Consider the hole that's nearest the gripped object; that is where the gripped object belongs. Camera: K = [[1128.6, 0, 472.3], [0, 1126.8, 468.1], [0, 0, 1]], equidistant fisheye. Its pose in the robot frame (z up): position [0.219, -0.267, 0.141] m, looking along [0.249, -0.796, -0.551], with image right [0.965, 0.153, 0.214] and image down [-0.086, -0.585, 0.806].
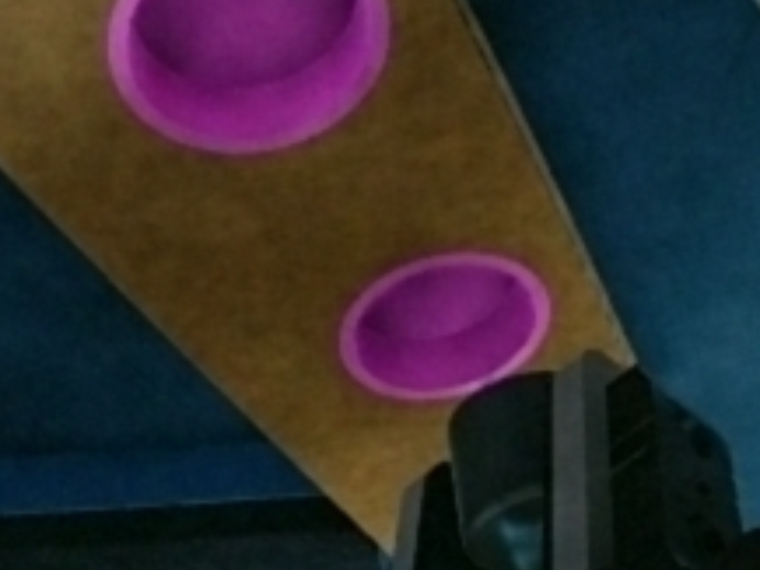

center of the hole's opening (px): (445,331)
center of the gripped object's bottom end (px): (528,423)
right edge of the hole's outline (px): (535,305)
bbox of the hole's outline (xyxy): [353, 264, 535, 390]
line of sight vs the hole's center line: 49°
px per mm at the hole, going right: 6.8
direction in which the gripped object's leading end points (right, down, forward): [-0.13, -0.82, 0.56]
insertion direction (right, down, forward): [-0.21, -0.81, 0.55]
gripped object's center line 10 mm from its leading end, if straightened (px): (547,483)
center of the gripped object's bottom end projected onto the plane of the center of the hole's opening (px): (492,307)
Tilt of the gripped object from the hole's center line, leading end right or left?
right
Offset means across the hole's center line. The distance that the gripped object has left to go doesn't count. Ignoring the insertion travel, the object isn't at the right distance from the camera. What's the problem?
It's too close to the camera.
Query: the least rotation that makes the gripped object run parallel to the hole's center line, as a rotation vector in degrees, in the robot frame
[-1, 5, 0]
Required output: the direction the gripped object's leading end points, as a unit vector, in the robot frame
[0.08, 0.01, -1.00]
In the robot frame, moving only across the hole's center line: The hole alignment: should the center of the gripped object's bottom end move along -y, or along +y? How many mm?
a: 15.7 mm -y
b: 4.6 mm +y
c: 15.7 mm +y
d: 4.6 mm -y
d
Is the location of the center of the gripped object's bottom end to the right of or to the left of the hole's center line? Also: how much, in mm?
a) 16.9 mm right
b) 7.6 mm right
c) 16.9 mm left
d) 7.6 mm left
b
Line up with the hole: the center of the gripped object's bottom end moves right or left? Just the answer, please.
left
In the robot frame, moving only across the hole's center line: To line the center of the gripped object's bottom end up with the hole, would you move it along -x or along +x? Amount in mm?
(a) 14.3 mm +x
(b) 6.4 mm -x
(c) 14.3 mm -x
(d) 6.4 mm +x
b
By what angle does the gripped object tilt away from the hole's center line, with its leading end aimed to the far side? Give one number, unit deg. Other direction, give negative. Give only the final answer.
1
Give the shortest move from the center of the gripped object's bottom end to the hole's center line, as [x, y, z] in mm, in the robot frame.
[-6.4, -4.6, 0.0]
